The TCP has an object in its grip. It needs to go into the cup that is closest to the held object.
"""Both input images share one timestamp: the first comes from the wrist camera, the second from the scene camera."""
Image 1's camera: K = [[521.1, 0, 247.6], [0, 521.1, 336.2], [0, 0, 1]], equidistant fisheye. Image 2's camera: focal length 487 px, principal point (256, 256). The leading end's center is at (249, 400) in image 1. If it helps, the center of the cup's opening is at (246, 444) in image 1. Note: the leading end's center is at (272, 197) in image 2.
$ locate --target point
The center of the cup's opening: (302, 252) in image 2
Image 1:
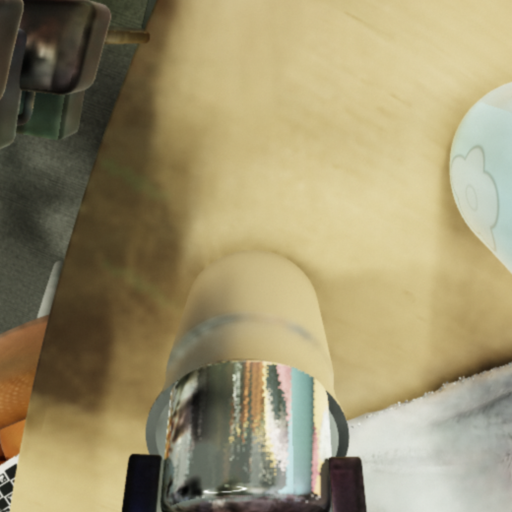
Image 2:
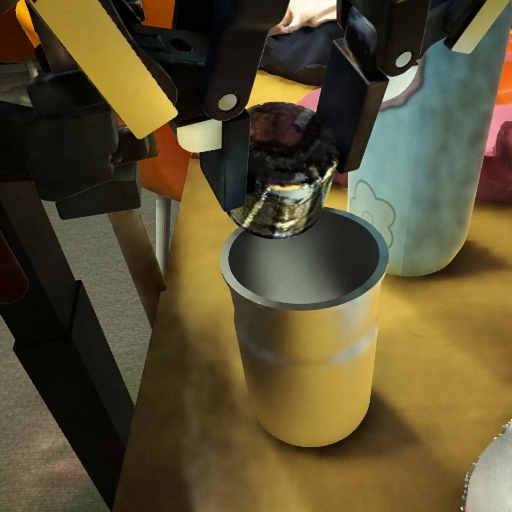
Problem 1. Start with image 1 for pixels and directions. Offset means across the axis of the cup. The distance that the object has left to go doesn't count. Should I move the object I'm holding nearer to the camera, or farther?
I should move it farther.

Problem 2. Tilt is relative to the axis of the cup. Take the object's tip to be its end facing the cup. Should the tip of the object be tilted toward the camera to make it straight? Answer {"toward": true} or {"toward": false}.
{"toward": false}

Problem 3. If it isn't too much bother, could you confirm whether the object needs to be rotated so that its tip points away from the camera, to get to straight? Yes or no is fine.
Yes
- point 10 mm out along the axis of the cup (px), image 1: (245, 470)
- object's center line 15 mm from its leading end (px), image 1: (247, 458)
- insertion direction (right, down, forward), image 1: [0.03, -0.53, 0.85]
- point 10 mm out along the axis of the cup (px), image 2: (301, 228)
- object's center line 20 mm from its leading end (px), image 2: (278, 160)
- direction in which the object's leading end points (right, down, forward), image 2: [-0.07, 0.52, 0.85]
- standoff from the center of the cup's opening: 9.4 mm
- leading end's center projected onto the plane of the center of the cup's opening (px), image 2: (274, 218)
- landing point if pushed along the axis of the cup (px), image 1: (250, 377)

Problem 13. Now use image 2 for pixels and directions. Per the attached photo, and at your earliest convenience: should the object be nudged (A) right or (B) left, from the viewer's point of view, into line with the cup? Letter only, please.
A
